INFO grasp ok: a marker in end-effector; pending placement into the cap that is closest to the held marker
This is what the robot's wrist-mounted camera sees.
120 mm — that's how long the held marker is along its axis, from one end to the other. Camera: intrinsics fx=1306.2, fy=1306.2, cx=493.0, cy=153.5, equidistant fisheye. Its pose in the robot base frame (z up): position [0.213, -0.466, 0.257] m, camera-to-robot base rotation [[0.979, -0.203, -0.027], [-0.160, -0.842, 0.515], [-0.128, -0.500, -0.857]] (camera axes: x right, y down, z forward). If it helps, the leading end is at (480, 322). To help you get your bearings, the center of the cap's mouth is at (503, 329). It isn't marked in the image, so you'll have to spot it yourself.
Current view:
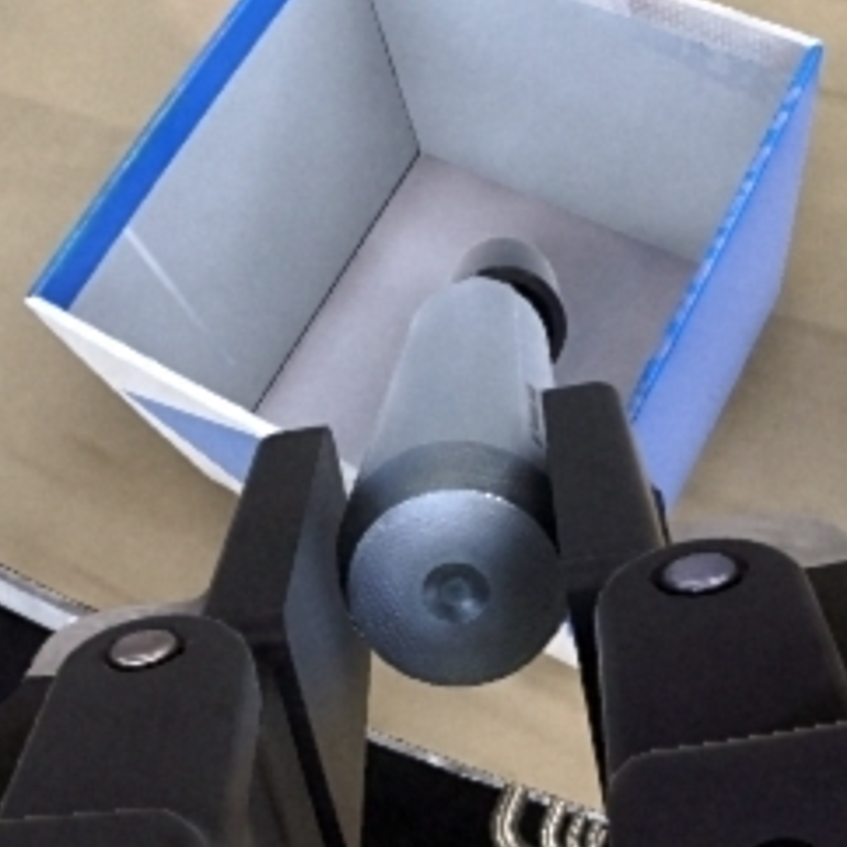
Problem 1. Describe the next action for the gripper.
Tilt the marker's back end 3° toward the bottom of the picture, pivoting on its leading end. Move the marker 3.9 mm right and 3.2 mm toward the bottom of the picture. Then guide it straight in.

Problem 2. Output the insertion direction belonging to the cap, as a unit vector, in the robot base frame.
[0.00, 0.61, -0.79]

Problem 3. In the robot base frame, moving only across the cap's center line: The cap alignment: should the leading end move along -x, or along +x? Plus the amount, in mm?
+x, 3.1 mm

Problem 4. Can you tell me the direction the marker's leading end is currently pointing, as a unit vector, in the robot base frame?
[-0.01, 0.57, -0.82]
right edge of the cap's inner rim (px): (555, 329)
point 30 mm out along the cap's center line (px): (504, 379)
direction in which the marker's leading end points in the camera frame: [0.01, -0.06, 1.00]

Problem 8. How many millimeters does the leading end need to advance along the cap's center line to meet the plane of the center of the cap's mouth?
Unclear from nearly end-on: probably 1 to 25 mm. A side view would help.
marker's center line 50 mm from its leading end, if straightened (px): (476, 418)
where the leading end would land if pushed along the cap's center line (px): (481, 311)
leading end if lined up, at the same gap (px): (503, 341)
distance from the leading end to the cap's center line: 5.0 mm
